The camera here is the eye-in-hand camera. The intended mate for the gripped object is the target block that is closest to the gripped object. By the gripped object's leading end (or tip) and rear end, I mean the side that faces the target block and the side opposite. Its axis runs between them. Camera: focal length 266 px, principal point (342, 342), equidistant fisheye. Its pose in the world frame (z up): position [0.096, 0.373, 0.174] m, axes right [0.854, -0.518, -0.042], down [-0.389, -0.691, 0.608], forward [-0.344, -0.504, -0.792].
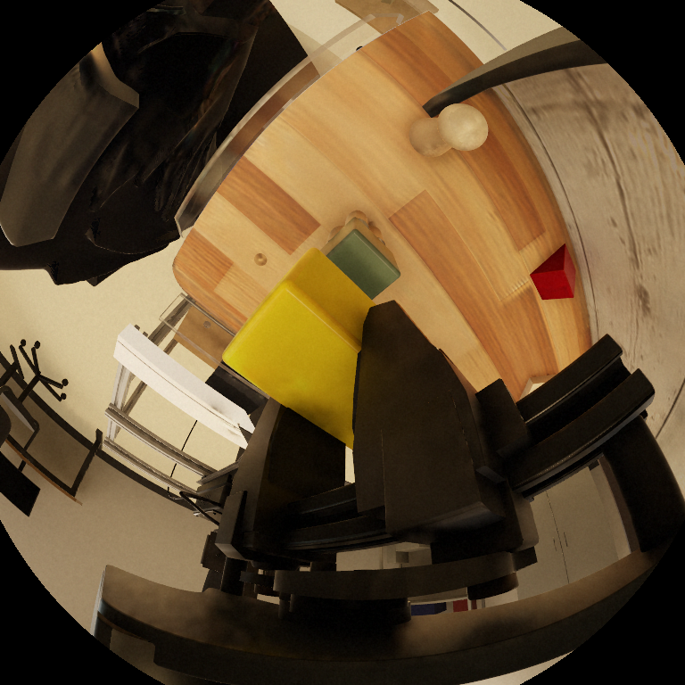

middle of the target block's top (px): (354, 275)
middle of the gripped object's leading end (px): (353, 339)
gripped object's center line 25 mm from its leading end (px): (347, 393)
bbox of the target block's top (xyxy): [305, 227, 403, 316]
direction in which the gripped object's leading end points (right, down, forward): [0.10, -0.56, 0.82]
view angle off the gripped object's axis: 34°
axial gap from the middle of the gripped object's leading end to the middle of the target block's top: 32.4 mm
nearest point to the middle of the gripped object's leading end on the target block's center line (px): (354, 316)
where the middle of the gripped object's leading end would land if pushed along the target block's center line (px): (354, 293)
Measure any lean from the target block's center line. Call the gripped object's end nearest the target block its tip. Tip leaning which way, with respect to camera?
Away from the camera.
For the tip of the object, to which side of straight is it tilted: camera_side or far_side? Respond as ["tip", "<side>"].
["tip", "far_side"]
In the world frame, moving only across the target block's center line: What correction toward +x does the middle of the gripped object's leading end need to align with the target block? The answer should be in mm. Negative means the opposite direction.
4.5
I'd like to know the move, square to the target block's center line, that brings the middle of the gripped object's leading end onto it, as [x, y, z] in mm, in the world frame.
[4.5, 7.5, 0.0]
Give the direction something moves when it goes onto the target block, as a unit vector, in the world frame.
[0.00, 0.00, -1.00]
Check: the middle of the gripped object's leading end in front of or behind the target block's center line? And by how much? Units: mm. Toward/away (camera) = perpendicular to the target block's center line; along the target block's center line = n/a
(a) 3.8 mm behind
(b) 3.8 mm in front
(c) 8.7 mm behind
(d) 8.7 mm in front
c
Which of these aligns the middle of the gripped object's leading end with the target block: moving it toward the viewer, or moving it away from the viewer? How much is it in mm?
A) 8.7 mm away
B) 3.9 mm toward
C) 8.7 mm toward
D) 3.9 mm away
C
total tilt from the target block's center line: 4°
